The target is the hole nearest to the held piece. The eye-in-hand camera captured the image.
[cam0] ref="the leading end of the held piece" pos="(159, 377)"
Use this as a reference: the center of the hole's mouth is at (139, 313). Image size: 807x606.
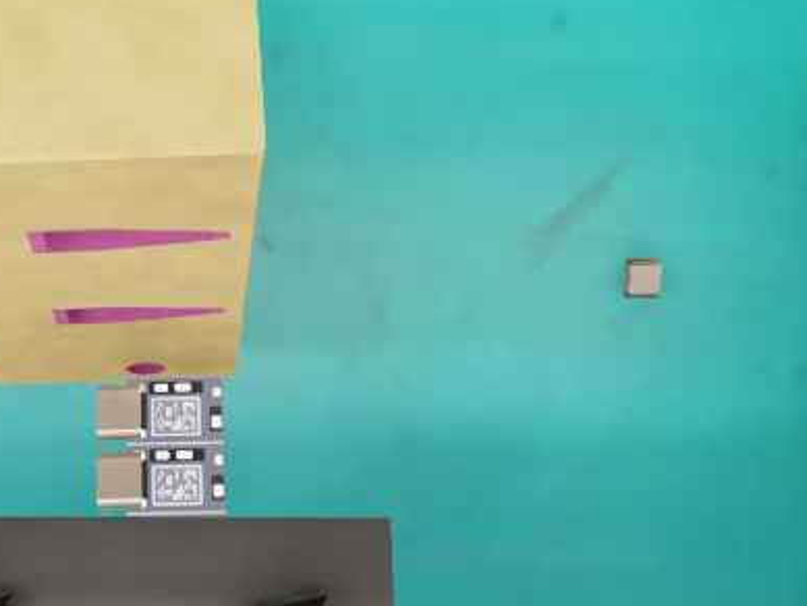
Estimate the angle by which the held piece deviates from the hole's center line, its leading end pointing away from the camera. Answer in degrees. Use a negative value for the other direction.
0
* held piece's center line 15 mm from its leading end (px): (162, 470)
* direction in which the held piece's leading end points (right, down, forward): [-0.03, -0.96, 0.28]

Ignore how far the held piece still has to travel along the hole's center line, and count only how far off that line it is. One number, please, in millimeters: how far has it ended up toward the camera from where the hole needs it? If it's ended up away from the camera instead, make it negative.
+1.8 mm
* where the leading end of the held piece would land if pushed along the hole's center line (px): (157, 309)
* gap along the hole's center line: 11.5 mm
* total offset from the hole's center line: 3.4 mm
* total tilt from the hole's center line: 0°
